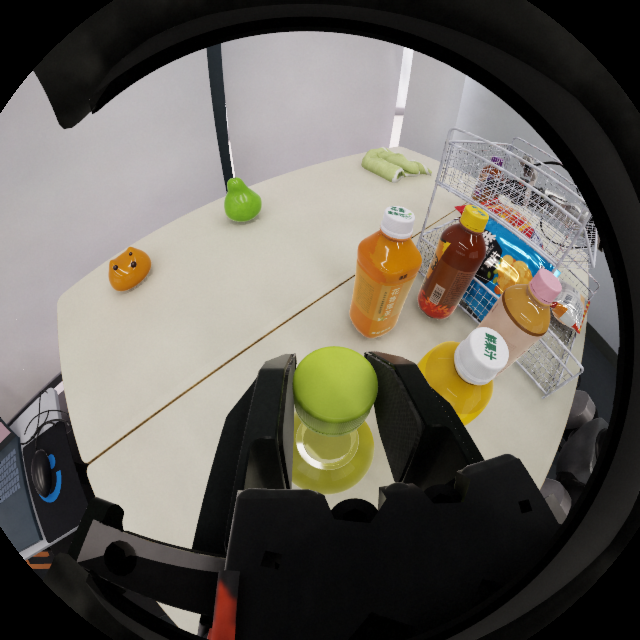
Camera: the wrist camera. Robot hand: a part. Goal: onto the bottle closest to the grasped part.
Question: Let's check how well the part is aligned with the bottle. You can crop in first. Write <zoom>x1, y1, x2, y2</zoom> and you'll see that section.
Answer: <zoom>250, 330, 420, 500</zoom>
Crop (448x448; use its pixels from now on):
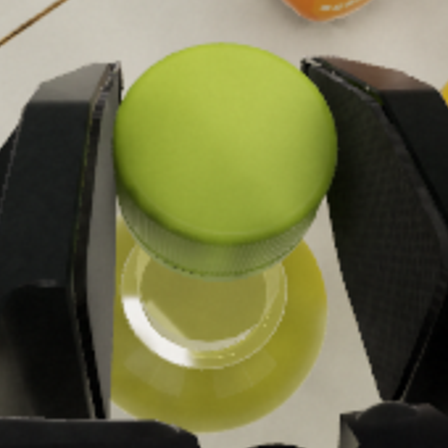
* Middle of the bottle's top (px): (208, 271)
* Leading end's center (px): (217, 187)
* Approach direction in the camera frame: [-0.01, 0.59, 0.81]
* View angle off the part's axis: 22°
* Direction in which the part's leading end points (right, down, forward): [-0.02, 0.64, 0.77]
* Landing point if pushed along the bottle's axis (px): (211, 220)
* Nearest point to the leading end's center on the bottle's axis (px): (214, 247)
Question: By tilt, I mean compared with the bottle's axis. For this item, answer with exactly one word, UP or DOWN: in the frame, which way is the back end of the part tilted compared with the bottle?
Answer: UP
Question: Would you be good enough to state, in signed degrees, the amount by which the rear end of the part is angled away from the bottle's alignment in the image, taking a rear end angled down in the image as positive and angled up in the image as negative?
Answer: -4°
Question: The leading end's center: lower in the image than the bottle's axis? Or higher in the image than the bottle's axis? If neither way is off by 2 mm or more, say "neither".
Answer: Higher
